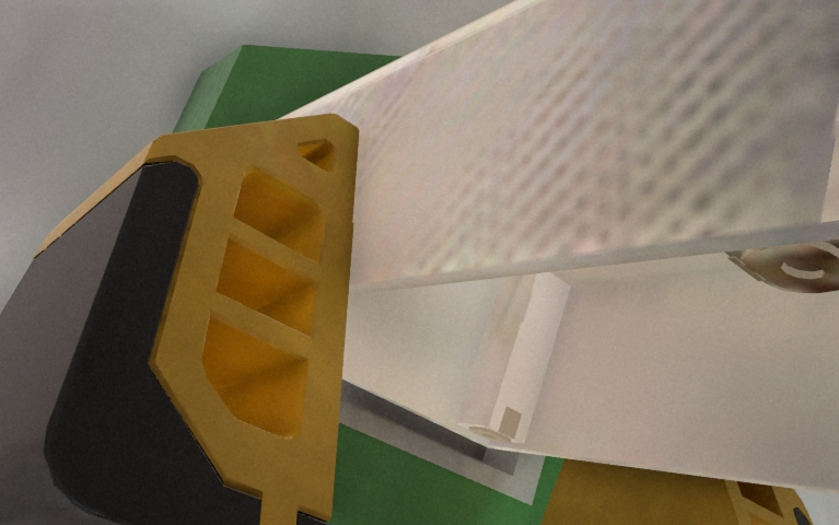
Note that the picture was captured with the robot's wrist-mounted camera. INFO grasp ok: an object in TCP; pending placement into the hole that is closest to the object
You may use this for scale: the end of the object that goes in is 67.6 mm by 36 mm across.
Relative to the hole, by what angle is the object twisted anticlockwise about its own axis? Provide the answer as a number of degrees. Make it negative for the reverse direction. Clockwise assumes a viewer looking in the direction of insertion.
-0.4

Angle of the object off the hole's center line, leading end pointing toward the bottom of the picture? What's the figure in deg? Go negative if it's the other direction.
-0.4

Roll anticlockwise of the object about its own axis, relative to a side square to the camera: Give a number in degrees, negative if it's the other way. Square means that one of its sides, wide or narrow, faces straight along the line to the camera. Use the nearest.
-27.5

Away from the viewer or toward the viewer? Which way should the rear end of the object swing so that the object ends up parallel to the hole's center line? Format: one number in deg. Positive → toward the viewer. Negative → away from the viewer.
-0.8

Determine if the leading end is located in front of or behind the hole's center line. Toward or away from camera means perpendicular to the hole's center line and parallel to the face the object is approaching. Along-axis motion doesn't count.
In front

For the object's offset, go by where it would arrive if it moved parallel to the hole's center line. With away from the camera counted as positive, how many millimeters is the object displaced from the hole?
-15.8 mm

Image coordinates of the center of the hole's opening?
(421, 332)

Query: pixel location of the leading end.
(388, 294)

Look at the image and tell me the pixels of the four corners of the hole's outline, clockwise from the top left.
(317, 169), (561, 315), (512, 476), (240, 354)

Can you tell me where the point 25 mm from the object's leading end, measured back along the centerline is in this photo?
(470, 290)

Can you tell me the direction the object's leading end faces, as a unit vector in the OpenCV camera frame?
[-0.56, 0.06, 0.83]

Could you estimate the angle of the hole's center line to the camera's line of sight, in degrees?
35.1

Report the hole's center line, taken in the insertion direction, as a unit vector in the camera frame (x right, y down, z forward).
[-0.57, 0.07, 0.82]

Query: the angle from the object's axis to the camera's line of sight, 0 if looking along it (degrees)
32.2

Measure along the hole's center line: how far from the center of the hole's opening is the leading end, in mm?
12.2 mm

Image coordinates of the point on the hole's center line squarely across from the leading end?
(457, 332)

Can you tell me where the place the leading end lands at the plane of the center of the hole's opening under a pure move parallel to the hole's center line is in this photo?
(354, 296)
